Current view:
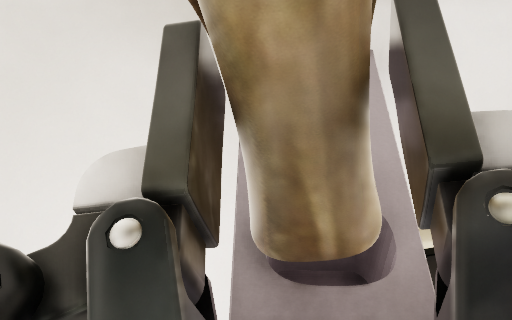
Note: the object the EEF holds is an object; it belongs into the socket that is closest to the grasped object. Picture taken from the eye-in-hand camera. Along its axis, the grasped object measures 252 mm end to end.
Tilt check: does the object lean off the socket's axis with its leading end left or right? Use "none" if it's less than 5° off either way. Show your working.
Leading end at [315, 218]
50 mm back along its center line: [296, 82]
If it were straight, that would be at [333, 53]
The difference has a component of 30.9 px left
At about 5.24 px/mm, that's 30.9 / 5.24 = 5.9 mm
Its rear end leans asin(5.9 / 50) = 7° that way, so its leading end points right
=> Right

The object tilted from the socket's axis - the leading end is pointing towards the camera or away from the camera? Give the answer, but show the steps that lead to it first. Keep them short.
Leading end at [315, 218]
50 mm back along its center line: [296, 82]
If it were straight, that would be at [333, 53]
The difference has a component of 27.8 px towards the camera
At about 2.99 px/mm, that's 27.8 / 2.99 = 9.3 mm
Its rear end leans asin(9.3 / 50) = 11° that way, so its leading end points away from the camera
=> Away

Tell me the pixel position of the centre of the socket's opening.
[329, 240]

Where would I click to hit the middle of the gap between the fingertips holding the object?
[300, 42]

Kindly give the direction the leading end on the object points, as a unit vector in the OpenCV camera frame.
[0.15, 0.59, 0.79]

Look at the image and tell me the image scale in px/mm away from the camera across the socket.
2.9

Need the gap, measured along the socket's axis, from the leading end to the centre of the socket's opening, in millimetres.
8.9

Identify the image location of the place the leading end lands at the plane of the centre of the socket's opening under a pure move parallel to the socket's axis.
[312, 239]

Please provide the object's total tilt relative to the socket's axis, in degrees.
13
